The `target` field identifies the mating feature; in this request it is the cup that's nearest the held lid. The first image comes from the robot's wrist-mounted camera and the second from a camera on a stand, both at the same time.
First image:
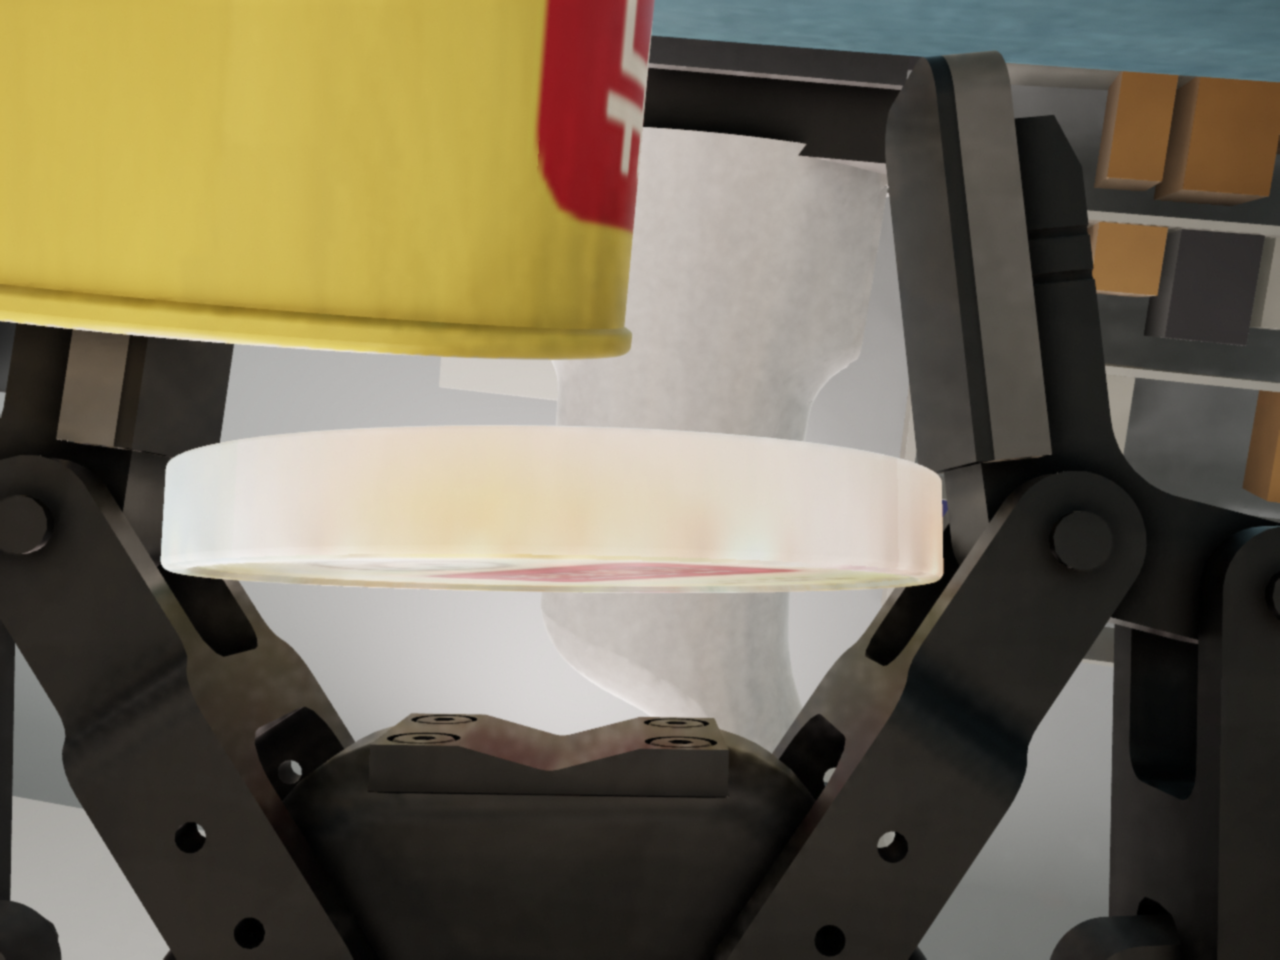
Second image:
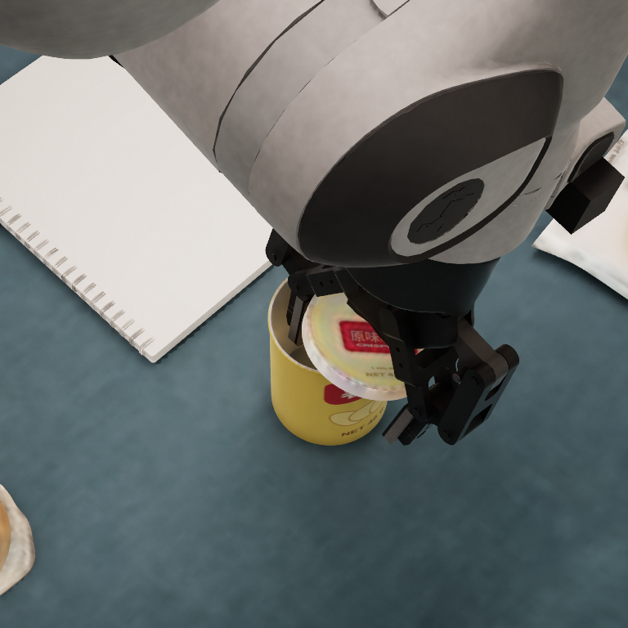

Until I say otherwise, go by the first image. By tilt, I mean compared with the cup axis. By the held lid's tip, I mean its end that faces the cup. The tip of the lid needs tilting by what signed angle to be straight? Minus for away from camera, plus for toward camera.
+17°
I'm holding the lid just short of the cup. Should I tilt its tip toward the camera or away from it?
Toward the camera.
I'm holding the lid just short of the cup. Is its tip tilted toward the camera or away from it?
Away from the camera.
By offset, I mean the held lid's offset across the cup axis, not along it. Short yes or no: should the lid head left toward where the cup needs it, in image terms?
Yes
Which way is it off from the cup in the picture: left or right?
Right
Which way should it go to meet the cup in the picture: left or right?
Left
